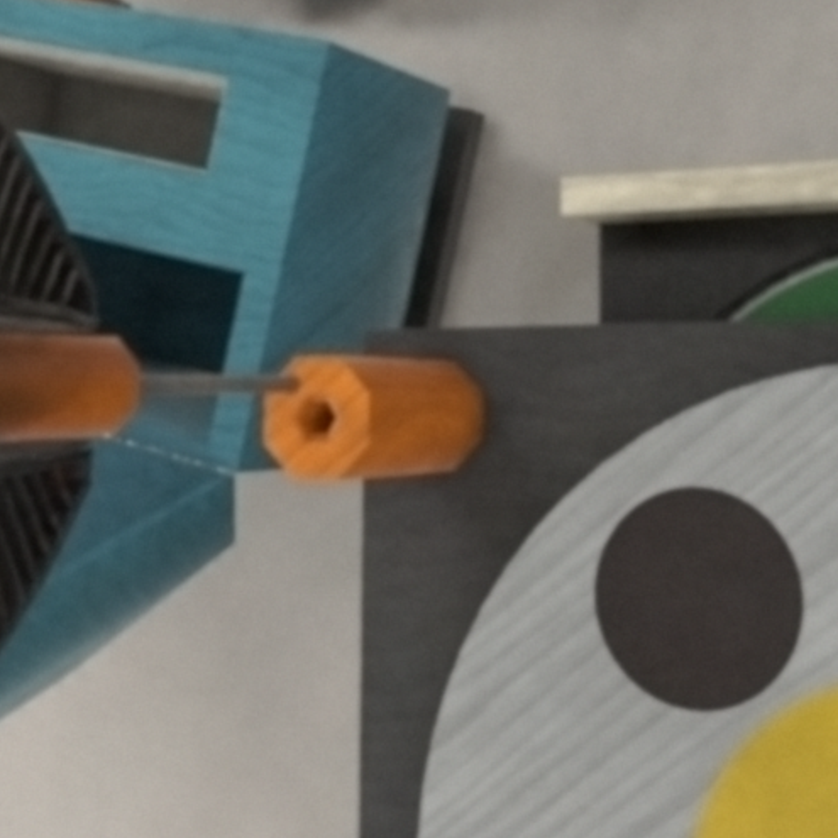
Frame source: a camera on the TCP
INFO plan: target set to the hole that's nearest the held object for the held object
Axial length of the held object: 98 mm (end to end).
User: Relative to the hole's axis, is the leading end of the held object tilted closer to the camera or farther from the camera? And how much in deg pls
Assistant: 1 degree closer
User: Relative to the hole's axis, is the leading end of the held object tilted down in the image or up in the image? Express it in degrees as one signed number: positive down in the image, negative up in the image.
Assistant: -1
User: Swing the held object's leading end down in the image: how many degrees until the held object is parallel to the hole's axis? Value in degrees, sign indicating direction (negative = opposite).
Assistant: 1
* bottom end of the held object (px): [296, 384]
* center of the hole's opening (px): [315, 418]
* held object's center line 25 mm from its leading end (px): [205, 384]
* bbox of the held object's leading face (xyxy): [288, 374, 304, 394]
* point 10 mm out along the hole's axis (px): [284, 418]
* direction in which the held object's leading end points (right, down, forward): [0.40, 0.08, 0.92]
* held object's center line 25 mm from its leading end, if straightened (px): [208, 382]
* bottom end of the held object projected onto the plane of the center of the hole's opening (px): [316, 384]
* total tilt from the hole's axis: 2 degrees
